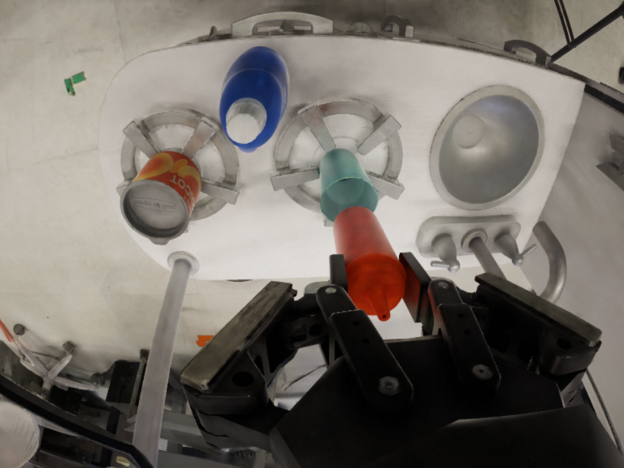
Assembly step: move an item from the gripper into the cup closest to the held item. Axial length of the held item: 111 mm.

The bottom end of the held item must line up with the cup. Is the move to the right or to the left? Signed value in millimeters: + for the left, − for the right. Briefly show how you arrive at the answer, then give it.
Leading end at [356, 228], cup at [349, 202]
Gap along the axis ≈ 34.4 mm
Pushed straight in, it lands at [348, 202]
Its miss has a component of 0.6 px to the left
Scale that way ≈ 1.2 px/mm
Offset = 0.6 / 1.2 = 0.5 mm
Answer: -0.5
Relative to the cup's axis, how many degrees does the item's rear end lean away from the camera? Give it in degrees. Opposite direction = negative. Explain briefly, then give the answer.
Leading end at [356, 228]
50 mm back along its center line: [365, 256]
If it were straight, that would be at [369, 277]
The difference has a component of 17.6 px nearer to the camera
At about 1.1 px/mm, that's 17.6 / 1.1 = 16.0 mm
Its rear end leans asin(16.0 / 50) = 19° that way, so its leading end points further from the camera
Answer: -19
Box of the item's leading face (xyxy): [332, 205, 378, 249]
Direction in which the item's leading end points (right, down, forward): [0.01, -0.36, 0.93]
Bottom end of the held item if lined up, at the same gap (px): [356, 228]
